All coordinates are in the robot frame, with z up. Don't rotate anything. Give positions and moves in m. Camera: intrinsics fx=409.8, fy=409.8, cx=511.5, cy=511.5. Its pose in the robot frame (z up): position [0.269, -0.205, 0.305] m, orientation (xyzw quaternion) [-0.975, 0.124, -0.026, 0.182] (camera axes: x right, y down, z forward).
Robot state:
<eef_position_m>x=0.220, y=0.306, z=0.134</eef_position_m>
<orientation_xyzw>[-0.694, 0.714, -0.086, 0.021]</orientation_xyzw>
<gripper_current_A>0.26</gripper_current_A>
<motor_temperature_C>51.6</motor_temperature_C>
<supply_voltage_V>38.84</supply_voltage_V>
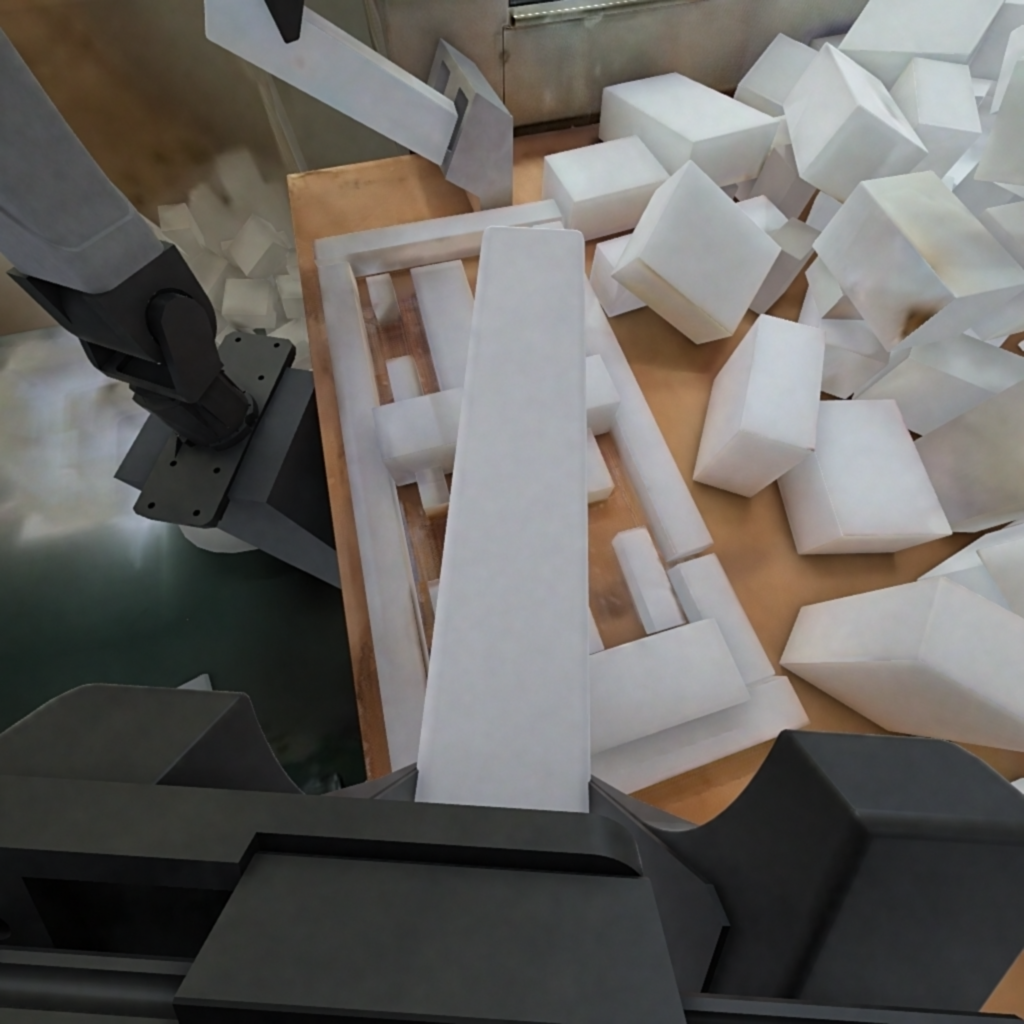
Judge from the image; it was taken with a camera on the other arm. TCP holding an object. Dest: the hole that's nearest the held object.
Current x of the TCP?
0.220
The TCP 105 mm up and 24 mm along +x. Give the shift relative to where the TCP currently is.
x=0.024, y=0.000, z=0.105
